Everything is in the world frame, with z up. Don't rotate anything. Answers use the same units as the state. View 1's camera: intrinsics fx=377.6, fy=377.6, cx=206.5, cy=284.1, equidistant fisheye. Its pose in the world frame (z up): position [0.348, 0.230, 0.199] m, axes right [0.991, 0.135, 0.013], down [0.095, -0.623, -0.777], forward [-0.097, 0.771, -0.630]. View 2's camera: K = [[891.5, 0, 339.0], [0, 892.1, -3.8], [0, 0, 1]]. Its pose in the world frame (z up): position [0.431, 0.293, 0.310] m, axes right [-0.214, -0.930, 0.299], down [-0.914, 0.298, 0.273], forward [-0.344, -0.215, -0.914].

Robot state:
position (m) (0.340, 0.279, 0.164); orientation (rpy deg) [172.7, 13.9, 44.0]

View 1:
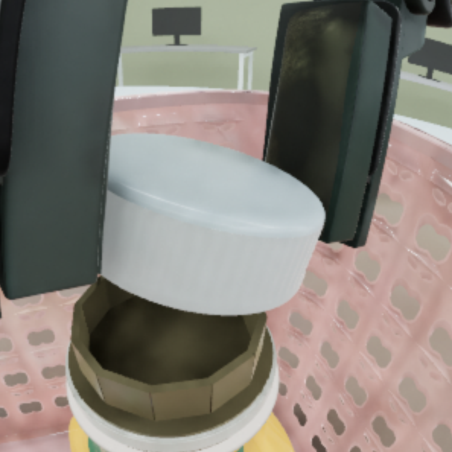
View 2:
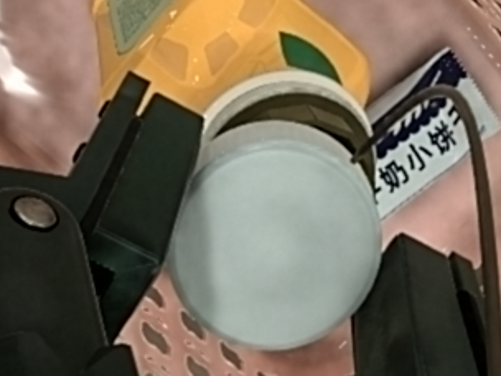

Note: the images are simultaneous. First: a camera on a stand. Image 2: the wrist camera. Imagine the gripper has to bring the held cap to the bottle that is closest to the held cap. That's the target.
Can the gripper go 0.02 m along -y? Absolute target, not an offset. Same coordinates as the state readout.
(0.340, 0.259, 0.164)
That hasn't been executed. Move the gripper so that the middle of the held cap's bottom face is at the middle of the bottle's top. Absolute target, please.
(0.337, 0.272, 0.154)
